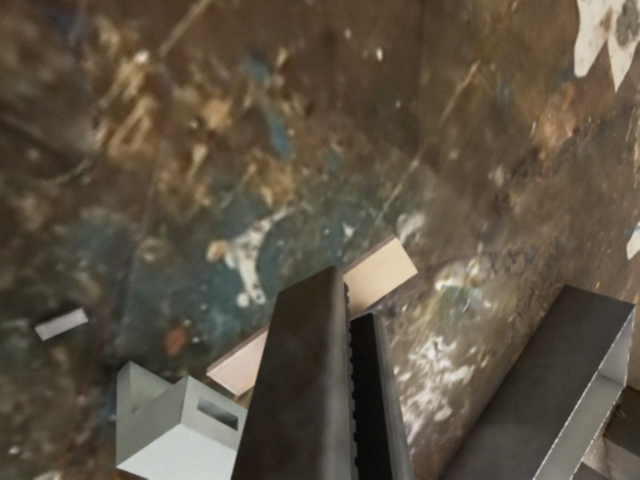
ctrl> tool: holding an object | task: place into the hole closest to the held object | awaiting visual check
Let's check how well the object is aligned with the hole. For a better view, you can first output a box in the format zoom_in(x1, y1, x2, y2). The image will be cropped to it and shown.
zoom_in(150, 330, 280, 460)
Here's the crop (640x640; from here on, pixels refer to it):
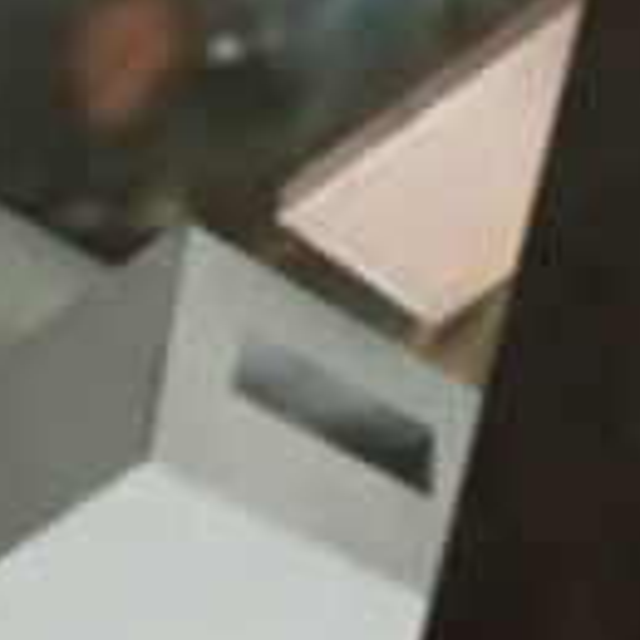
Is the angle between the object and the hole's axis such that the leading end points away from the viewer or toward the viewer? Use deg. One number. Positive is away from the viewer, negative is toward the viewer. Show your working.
If it were straight, the object would be seen about 56° from end-on
It's seen about 57° from end-on
Its back end leans 57 - 56 = 1° away from the viewer, so its leading end points toward the viewer
Final answer: -1
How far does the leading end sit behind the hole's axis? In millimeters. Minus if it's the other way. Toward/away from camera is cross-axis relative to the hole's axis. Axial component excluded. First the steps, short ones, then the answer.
Leading end at (357, 259), hole at (338, 411)
Gap along the axis ≈ 3.6 mm
Pushed straight in, it lands at (317, 287)
Its miss has a component of 40.6 px away from the viewer
Scale that way ≈ 9.9 px/mm
Offset = 40.6 / 9.9 = 4.1 mm
Final answer: +4.1
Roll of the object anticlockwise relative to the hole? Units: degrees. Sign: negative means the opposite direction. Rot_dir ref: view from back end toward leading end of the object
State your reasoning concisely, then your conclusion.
Across its leading end, its midline runs from (275, 205) to (433, 310)
Matched to the hole, that would run from (275, 207) to (433, 307)
So it's rolled about 1° clockwise
Final answer: -1
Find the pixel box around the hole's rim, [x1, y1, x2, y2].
[231, 320, 433, 498]
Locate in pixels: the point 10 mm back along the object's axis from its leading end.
(470, 179)
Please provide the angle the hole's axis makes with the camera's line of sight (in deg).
54 degrees
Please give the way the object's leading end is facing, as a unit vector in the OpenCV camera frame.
[-0.80, 0.59, 0.14]
